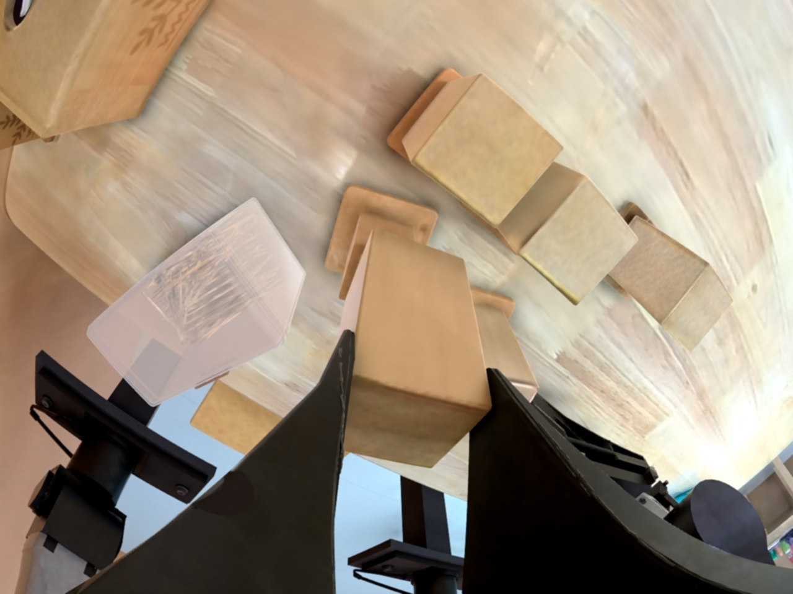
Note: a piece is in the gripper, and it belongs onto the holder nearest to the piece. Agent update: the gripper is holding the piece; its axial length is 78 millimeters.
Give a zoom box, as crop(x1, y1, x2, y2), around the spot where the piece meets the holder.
crop(310, 160, 590, 440)
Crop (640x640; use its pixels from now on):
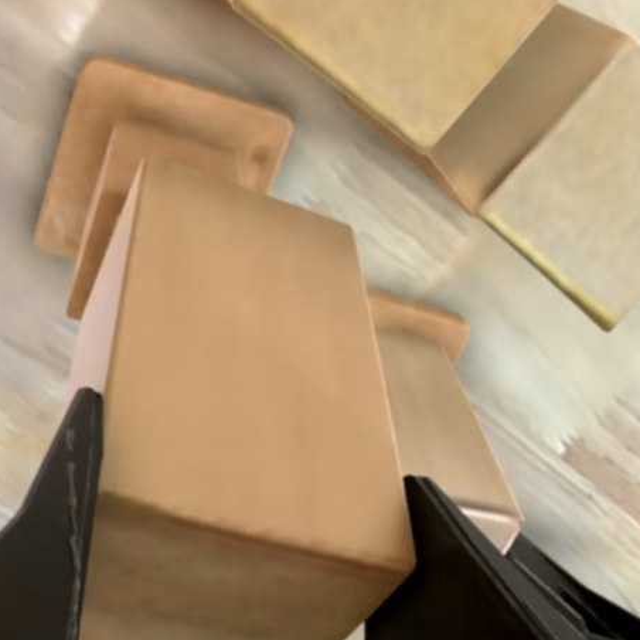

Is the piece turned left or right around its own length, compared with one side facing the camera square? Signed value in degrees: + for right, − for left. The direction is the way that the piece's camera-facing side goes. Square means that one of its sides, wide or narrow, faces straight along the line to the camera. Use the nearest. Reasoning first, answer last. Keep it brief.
Across its leading end, its midline runs from [109, 243] to [308, 307]
Square to the camera, that would run from [105, 273] to [318, 278]
So it's rolled about 20° right
=> 20

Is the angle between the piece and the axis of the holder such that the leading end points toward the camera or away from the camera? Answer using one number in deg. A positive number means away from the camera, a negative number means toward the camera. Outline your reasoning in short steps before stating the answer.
If it were straight, the piece would be seen about 27° from end-on
It's seen about 36° from end-on
Its rear end leans 36 - 27 = 9° away from the camera, so its leading end points toward the camera
=> -9

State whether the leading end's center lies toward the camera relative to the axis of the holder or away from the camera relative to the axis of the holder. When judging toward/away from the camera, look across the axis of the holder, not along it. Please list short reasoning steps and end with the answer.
Leading end at [211, 275], holder at [156, 275]
Gap along the axis ≈ 6.3 mm
Pushed straight on, it lands at [210, 261]
Its miss has a component of 12.8 px toward the camera
Scale that way ≈ 4.38 px/mm
Offset = 12.8 / 4.38 = 2.9 mm
=> toward

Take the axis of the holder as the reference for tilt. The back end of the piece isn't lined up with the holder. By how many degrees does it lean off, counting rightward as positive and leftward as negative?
-3°

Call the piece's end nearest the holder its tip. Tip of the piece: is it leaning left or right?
Right.

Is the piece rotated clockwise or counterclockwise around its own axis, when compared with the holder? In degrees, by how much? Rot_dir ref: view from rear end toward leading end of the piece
3° clockwise

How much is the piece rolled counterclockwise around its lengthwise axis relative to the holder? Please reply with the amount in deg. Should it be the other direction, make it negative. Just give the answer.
-3

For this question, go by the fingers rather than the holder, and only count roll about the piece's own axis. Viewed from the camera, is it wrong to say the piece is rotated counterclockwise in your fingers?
Yes
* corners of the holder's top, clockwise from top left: [101, 186], [254, 230], [205, 356], [63, 318]
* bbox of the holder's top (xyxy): [63, 186, 254, 356]
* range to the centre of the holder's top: 17.9 cm
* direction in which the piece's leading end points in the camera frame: [0.03, -0.62, 0.79]
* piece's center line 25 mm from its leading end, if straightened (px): [217, 341]
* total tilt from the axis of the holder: 9°
